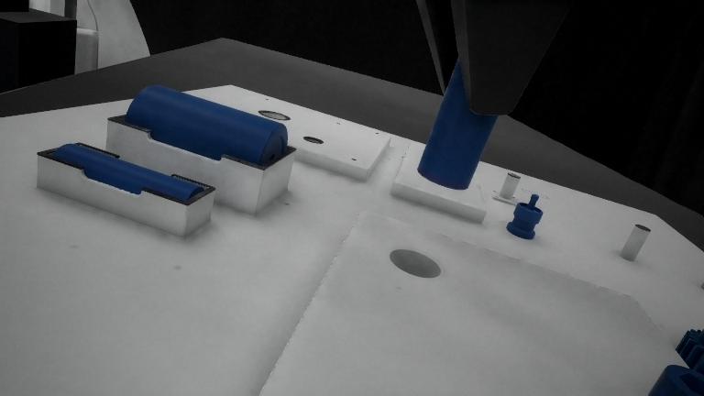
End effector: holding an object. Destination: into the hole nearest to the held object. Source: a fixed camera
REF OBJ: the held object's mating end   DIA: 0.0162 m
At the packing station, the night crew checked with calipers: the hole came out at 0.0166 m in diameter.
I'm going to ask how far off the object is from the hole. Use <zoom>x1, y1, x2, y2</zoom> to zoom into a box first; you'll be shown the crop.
<zoom>250, 40, 520, 310</zoom>
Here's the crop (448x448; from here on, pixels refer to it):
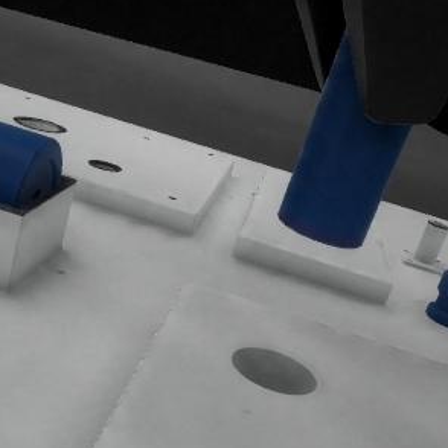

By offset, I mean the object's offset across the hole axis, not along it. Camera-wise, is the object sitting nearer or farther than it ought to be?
farther

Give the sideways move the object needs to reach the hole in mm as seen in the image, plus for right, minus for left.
+1 mm

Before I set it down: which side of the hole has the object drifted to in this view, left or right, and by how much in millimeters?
Left, 1 millimeter

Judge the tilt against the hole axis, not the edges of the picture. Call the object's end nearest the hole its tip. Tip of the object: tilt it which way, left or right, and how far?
2° to the right

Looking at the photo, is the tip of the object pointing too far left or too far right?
It's pointing too far left.

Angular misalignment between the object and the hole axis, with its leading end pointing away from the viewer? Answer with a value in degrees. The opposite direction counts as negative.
-1

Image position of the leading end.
(318, 231)

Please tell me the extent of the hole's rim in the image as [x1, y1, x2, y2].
[232, 347, 316, 394]

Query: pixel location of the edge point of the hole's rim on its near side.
(267, 388)

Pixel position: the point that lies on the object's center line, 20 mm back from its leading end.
(360, 125)

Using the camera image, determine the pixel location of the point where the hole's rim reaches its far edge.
(280, 352)

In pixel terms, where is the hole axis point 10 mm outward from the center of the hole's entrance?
(290, 324)

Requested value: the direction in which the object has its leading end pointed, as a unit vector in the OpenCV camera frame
[-0.30, 0.90, 0.33]

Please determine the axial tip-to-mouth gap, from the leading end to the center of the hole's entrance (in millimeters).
28 mm

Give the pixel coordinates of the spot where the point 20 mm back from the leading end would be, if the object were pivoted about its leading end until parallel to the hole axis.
(357, 124)

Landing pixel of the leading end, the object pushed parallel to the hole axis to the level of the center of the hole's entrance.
(270, 365)

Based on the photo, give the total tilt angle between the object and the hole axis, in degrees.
2°
